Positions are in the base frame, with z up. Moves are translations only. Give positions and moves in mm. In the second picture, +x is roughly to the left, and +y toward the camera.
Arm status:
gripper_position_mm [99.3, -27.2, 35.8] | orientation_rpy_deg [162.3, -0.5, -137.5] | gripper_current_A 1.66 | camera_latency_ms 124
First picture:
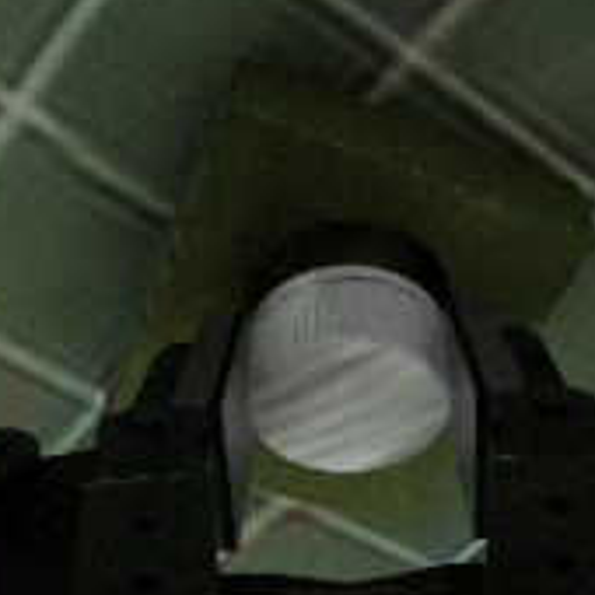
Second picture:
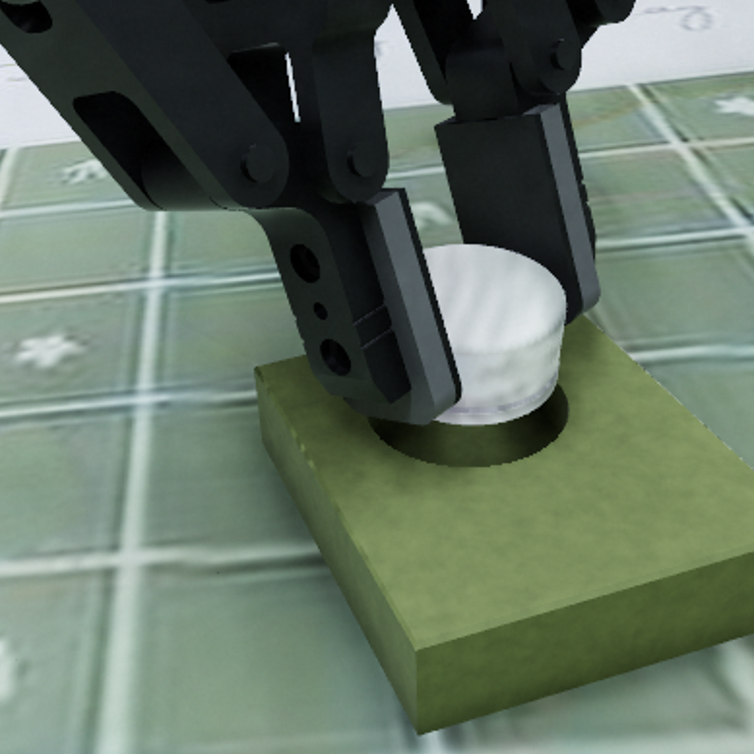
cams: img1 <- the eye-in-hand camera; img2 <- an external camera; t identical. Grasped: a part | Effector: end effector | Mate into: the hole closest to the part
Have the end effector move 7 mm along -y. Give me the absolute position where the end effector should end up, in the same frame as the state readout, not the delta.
[99.3, -34.2, 35.8]
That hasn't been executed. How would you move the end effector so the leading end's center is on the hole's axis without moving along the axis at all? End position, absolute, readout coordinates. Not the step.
[99.1, -27.2, 35.8]
